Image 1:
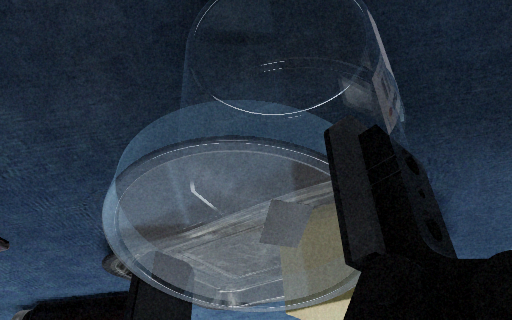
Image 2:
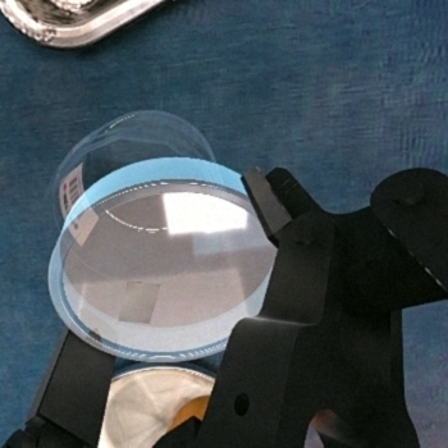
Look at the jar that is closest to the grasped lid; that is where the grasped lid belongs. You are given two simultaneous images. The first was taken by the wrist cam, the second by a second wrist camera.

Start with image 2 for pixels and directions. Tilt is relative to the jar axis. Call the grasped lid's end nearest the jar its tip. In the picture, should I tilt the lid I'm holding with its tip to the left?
No

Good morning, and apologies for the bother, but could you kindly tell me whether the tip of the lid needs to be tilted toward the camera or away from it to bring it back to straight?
Away

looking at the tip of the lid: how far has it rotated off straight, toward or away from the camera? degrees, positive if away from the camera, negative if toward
-10.0°

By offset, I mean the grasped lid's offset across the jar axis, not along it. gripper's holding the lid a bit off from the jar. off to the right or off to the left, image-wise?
to the right

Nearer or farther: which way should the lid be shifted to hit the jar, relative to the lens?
Nearer

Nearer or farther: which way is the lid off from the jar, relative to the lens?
Farther

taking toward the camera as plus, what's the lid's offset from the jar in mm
-2 mm
